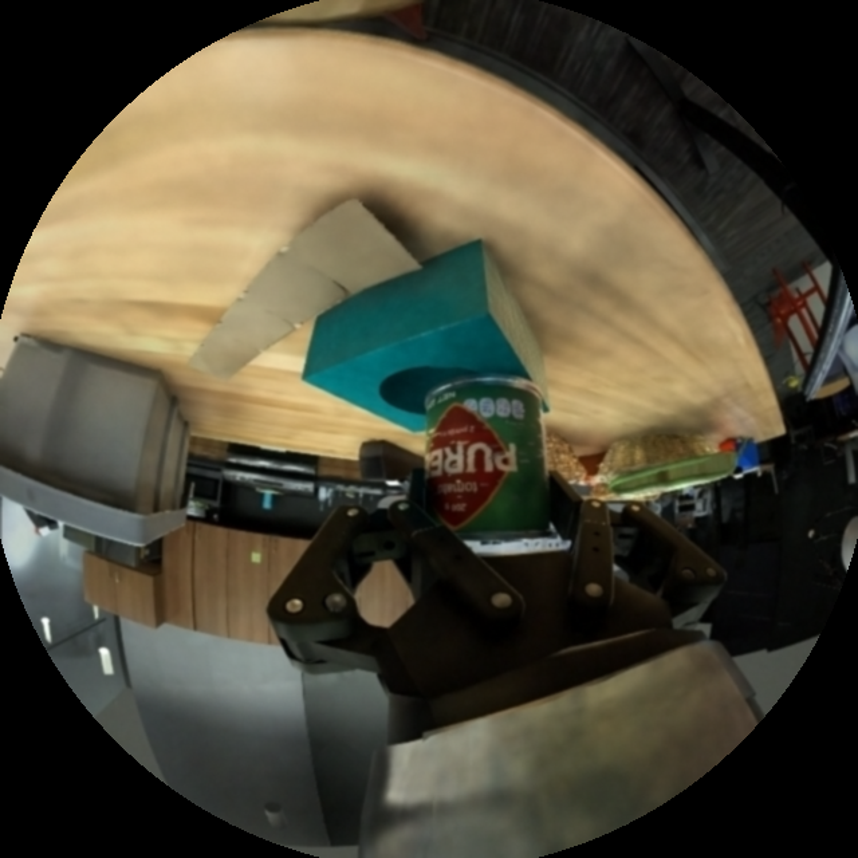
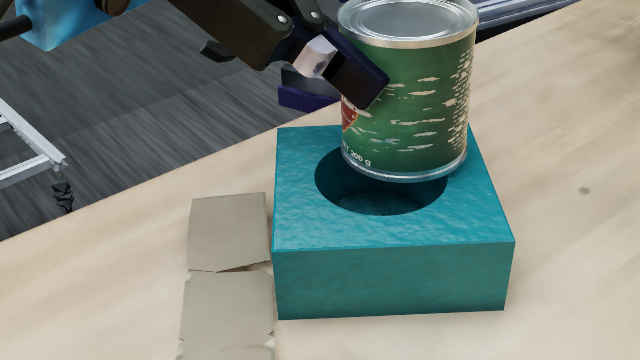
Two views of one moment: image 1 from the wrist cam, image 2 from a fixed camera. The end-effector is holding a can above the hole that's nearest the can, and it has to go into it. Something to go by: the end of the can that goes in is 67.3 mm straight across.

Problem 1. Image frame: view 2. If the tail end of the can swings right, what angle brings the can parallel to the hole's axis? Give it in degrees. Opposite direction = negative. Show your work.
Leading end at (403, 147)
50 mm back along its center line: (405, 62)
If it were straight, that would be at (406, 62)
The difference has a component of 1.4 px left
At about 2.03 px/mm, that's 1.4 / 2.03 = 0.7 mm
Its tail end leans asin(0.7 / 50) = 1° that way, so its leading end points right
So: 1
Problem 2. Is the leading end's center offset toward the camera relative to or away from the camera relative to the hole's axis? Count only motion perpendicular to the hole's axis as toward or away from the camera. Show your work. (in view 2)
View 2: leading end at (403, 147), hole at (380, 174)
View 1: leading end at (483, 401), hole at (439, 395)
Let g be the gap along the axis, d the offset away from view 2's camera, and s the offset to the right in view 2
s ≈ 11.5 mm
In view 2 it looks 14.6 mm out along the axis: 0.82 g + 0.58 d - 0.01 s = 14.6
In view 1 it looks 25.4 mm across the axis (right is positive): 0.92 d + 0.4 s = 25.4
Solving: g = 2.0 mm, d = 22.6 mm
So: Away
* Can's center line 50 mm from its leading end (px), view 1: (486, 489)
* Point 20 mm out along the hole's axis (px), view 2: (381, 141)
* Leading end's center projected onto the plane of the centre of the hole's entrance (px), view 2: (403, 150)
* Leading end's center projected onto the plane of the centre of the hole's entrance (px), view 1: (483, 397)
